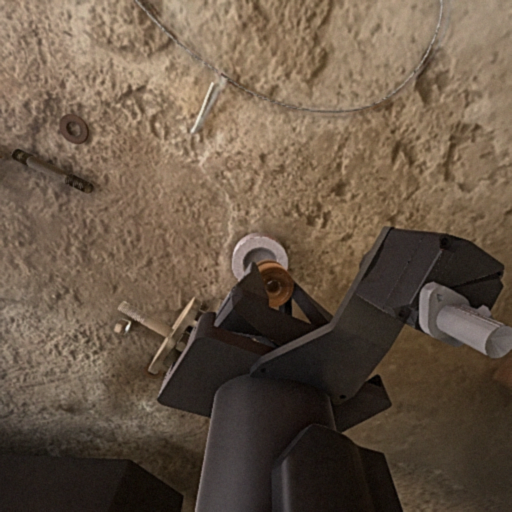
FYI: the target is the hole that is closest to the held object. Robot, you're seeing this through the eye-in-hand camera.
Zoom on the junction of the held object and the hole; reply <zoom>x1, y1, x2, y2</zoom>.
<zoom>210, 220, 310, 320</zoom>
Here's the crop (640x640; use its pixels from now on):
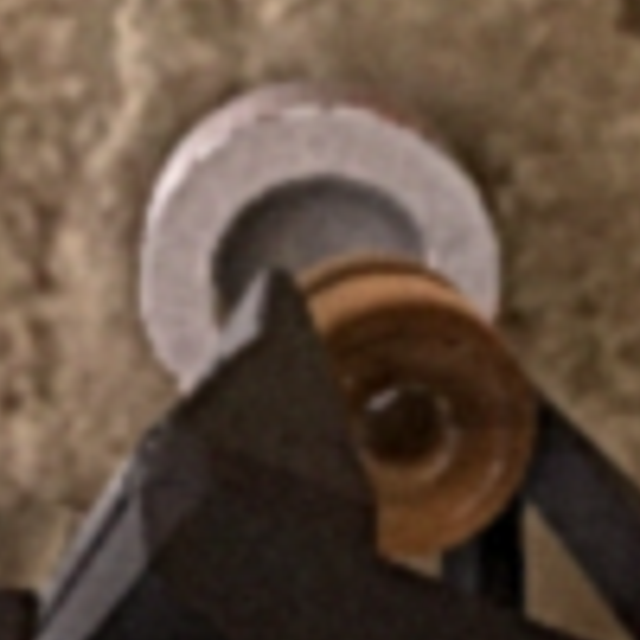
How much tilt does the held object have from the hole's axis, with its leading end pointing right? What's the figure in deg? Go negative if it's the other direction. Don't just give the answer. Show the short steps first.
Leading end at x=363, y=367
20 mm back along its center line: x=394, y=418
If it were straight, that would be at x=378, y=429
The difference has a component of 18.1 px right
At about 8.06 px/mm, that's 18.1 / 8.06 = 2.2 mm
Its back end leans asin(2.2 / 20) = 6° that way, so its leading end points left
Answer: -6
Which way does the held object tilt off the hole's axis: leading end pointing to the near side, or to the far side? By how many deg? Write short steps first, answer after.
Leading end at x=363, y=367
20 mm back along its center line: x=394, y=418
If it were straight, that would be at x=378, y=429
The difference has a component of 7.7 px to the near side
At about 7.32 px/mm, that's 7.7 / 7.32 = 1.1 mm
Its back end leans asin(1.1 / 20) = 3° that way, so its leading end points to the far side
Answer: 3° to the far side
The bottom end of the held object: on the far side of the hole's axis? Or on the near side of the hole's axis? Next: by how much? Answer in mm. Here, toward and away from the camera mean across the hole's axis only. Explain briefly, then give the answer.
Leading end at x=363, y=367, hole at x=321, y=284
Gap along the axis ≈ 24.9 mm
Pushed straight in, it lands at x=349, y=303
Its miss has a component of 23.9 px to the far side
Scale that way ≈ 6.15 px/mm
Offset = 23.9 / 6.15 = 3.9 mm
Answer: 3.9 mm to the far side
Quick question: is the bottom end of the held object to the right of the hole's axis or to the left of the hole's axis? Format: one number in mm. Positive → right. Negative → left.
+3.5
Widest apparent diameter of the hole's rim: 229 px
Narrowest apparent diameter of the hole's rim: 213 px
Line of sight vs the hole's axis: 20°
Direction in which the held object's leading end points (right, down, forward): [-0.14, -0.23, 0.96]
